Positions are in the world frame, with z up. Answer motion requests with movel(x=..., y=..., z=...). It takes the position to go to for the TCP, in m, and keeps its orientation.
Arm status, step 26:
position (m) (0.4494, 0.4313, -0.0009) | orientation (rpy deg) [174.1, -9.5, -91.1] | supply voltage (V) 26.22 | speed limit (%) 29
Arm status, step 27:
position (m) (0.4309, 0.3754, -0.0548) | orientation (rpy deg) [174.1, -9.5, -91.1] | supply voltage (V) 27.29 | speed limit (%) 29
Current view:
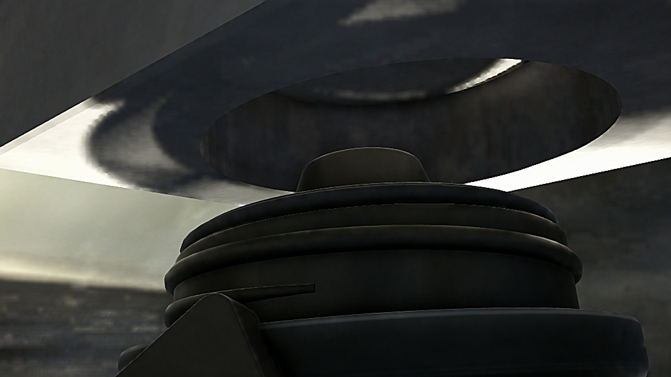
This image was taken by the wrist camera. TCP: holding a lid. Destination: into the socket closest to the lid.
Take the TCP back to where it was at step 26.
movel(x=0.4494, y=0.4313, z=-0.0009)
